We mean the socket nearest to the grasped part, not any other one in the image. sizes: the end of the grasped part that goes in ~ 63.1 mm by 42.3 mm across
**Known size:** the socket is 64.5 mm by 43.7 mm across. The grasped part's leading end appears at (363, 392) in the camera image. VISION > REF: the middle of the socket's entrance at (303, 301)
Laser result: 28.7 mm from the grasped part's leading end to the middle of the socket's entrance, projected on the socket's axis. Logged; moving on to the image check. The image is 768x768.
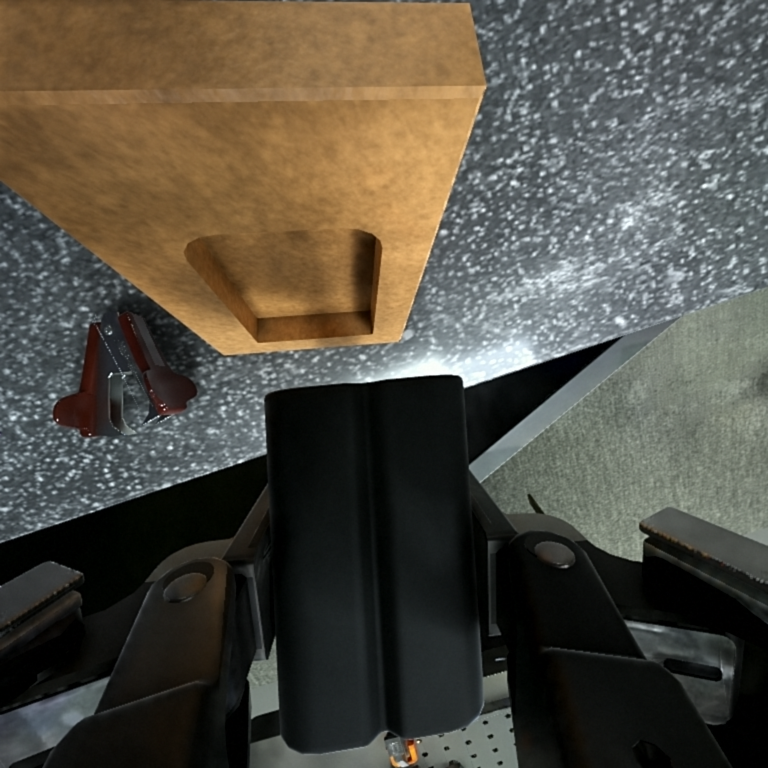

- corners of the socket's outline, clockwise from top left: (166, 236), (384, 226), (373, 334), (257, 343)
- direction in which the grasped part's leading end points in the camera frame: [-0.10, -0.99, 0.10]
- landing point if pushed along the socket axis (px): (354, 297)
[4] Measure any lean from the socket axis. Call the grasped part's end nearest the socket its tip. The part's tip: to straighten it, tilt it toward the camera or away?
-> Away, by 6°.
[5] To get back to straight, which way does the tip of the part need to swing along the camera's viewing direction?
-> Away from the camera
